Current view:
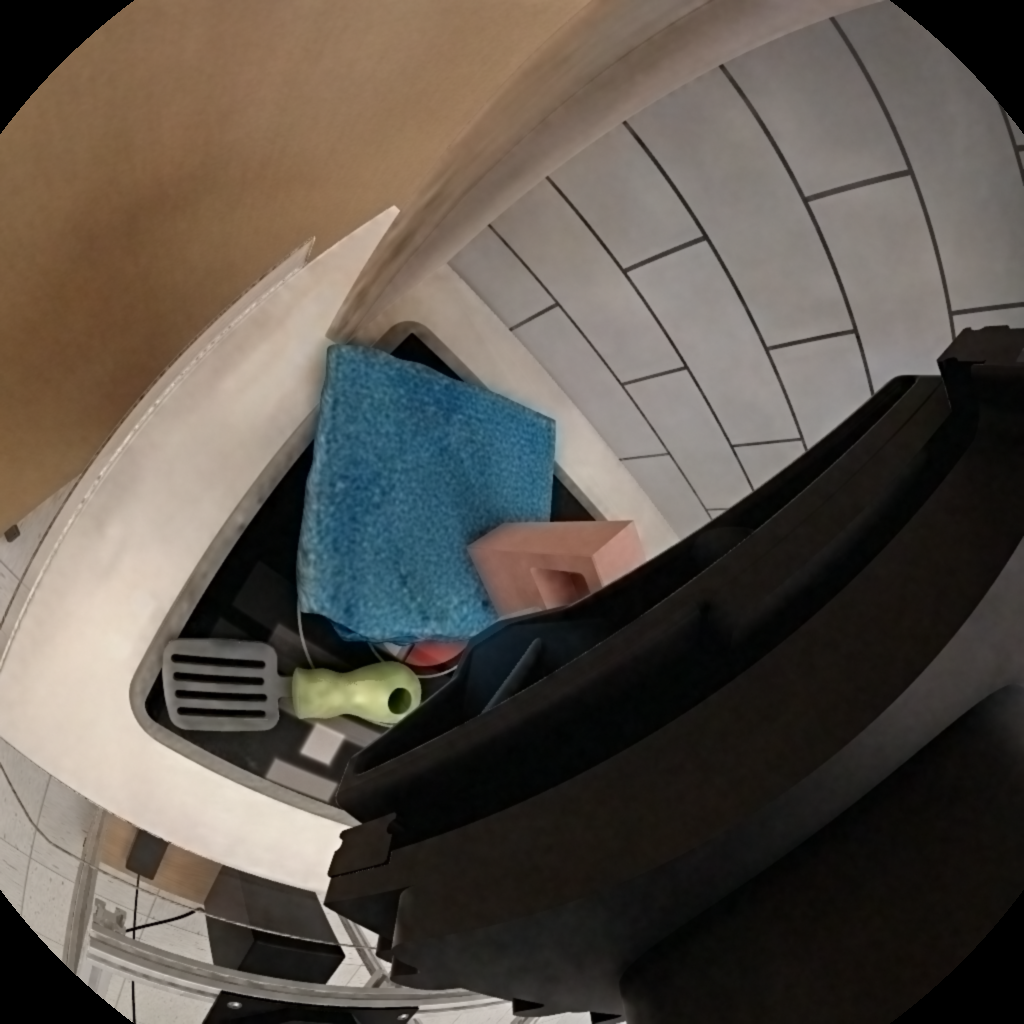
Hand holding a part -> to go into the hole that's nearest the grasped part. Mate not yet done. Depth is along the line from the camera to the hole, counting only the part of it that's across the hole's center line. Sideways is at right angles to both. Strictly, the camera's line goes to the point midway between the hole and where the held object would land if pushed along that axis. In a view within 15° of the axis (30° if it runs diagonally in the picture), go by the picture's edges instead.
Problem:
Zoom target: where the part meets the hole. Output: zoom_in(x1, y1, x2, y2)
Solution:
zoom_in(460, 510, 640, 690)
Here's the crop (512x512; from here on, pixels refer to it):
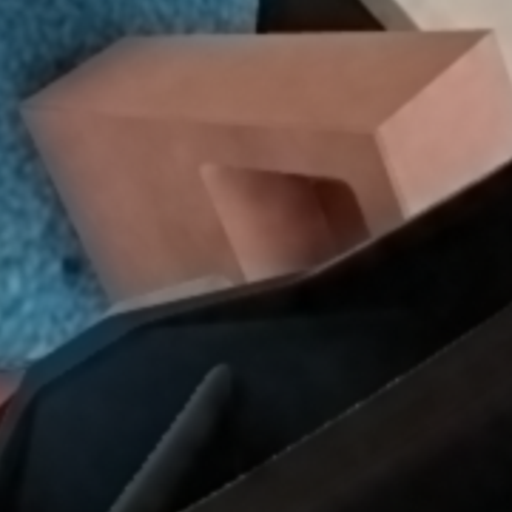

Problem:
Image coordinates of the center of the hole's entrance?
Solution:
x=307, y=269

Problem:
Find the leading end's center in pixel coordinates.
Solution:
x=239, y=361

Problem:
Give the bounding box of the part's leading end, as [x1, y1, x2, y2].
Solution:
[116, 263, 373, 440]

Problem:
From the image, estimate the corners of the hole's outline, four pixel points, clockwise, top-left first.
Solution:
x=195, y=162, x=349, y=178, x=424, y=380, x=273, y=342

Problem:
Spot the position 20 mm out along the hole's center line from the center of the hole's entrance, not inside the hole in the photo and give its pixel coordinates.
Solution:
x=183, y=374

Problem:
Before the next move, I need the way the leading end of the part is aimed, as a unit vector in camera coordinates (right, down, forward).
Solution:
[0.58, -0.57, 0.58]

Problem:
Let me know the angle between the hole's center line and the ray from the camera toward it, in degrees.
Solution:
59

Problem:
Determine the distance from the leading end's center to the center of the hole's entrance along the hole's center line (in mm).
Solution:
13.2

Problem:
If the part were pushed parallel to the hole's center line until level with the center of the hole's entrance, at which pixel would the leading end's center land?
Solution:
x=318, y=292

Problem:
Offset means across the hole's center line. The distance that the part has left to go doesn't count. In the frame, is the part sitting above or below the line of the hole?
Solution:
Below

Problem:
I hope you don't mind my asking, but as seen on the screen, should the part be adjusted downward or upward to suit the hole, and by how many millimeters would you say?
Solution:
Upward, 2.8 mm

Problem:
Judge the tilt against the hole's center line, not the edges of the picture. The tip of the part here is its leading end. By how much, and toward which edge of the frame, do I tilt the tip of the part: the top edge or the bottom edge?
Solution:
11° toward the bottom edge

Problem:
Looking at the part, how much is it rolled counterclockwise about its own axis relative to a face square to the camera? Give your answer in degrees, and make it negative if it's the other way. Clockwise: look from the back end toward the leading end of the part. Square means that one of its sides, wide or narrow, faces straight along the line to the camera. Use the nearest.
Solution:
-21

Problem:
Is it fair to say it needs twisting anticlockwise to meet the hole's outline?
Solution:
No
